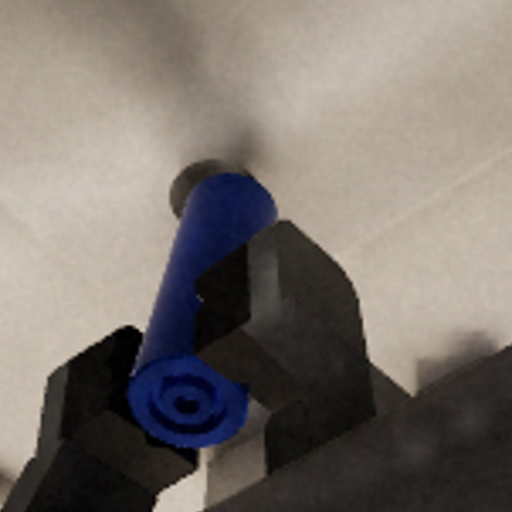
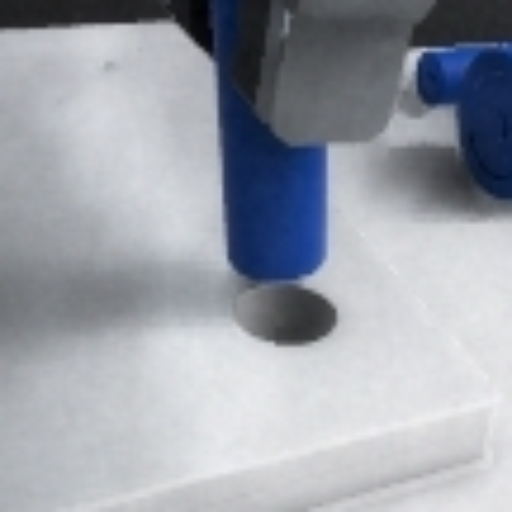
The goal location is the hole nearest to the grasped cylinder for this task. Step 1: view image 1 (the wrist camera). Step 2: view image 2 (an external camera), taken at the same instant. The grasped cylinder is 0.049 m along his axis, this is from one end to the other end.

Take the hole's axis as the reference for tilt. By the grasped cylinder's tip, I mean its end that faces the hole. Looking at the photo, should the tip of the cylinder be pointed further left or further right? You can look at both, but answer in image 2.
It should be pointed further left.
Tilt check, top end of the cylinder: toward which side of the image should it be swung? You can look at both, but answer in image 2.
Right
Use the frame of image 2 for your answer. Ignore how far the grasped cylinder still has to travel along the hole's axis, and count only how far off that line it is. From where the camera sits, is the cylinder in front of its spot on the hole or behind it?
behind
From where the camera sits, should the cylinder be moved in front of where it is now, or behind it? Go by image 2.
in front
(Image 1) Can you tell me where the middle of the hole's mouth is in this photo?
(215, 199)
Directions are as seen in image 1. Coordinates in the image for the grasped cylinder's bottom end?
(231, 212)
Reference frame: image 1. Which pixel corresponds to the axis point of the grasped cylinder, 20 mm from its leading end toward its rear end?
(216, 278)
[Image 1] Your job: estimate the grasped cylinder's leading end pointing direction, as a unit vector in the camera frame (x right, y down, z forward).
[0.14, -0.51, 0.85]
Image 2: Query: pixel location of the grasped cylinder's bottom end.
(276, 255)
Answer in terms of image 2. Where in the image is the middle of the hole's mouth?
(285, 313)
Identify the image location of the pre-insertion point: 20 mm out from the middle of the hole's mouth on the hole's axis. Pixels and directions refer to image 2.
(295, 208)
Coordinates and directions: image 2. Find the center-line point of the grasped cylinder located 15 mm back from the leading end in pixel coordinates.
(274, 176)
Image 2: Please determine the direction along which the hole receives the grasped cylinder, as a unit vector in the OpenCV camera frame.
[-0.17, 0.80, 0.58]
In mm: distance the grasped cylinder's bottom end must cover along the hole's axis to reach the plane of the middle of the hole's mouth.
8.5 mm
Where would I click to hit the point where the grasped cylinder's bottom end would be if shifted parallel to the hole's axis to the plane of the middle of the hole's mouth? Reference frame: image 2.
(273, 297)
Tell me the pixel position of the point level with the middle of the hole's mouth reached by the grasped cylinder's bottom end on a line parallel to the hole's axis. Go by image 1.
(234, 185)
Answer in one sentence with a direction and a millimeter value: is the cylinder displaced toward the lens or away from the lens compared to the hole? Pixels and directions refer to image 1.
It is displaced 3.5 mm toward the lens.
